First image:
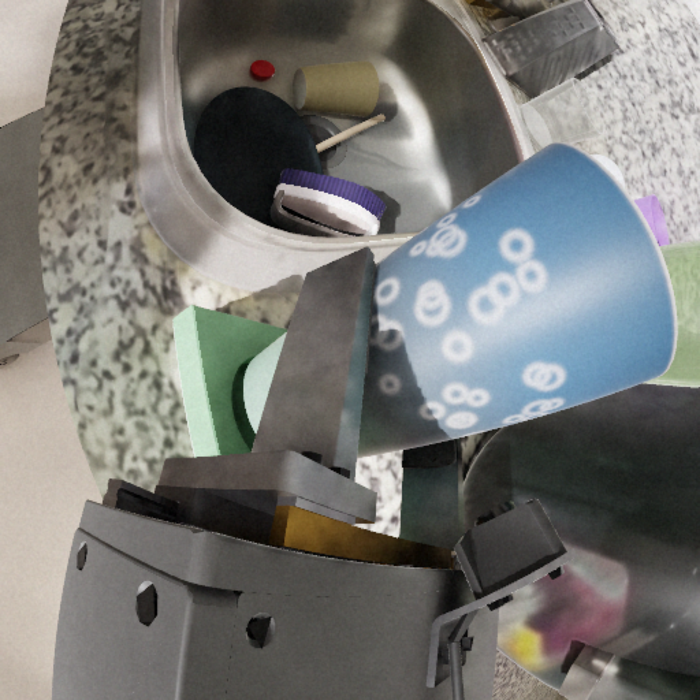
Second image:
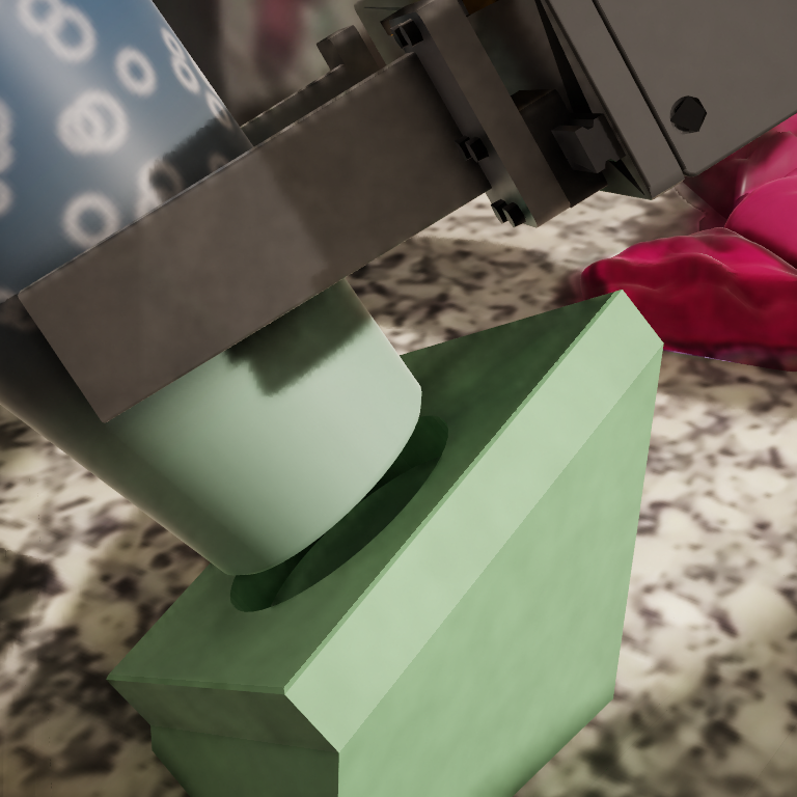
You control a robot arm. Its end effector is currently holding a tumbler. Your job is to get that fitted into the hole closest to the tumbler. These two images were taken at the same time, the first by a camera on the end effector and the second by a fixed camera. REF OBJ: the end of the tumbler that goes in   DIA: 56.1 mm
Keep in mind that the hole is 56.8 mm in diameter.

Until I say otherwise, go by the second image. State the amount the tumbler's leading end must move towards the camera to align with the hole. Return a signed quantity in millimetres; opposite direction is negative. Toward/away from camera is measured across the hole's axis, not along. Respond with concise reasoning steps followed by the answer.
The second image: leading end at (325, 481), hole at (337, 510)
The first image: leading end at (284, 409), hole at (277, 412)
Let g be the gap along the axis, d the offset away from the second image's camera, and s the offset to the right in the second image
s ≈ 2.0 mm
In the second image it looks 5.9 mm out along the axis: 0.96 g + 0.29 d = 5.9
In the first image it looks 0.1 mm across the axis (down is positive): 0.58 d + 0.82 s = 0.1
Solving: g = 6.9 mm, d = -2.7 mm
=> -2.7
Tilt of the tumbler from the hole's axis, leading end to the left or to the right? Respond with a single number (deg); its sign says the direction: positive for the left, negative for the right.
-3
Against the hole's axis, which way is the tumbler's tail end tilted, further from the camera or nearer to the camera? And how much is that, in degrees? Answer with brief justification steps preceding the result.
If it were straight, the tumbler would be seen about 74° from end-on
It's seen about 74° from end-on
Its tail end leans 74 - 74 = 0°
=> 0°
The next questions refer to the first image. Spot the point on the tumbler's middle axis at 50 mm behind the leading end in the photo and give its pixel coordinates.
(382, 366)
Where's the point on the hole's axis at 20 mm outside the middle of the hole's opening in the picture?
(311, 399)
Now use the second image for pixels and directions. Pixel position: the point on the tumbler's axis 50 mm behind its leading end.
(151, 300)
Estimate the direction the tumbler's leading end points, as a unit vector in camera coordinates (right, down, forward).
[0.65, 0.71, 0.28]
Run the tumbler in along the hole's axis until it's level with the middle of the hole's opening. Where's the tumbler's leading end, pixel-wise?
(347, 506)
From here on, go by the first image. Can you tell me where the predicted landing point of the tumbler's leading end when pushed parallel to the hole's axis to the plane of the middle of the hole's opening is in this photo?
(273, 414)
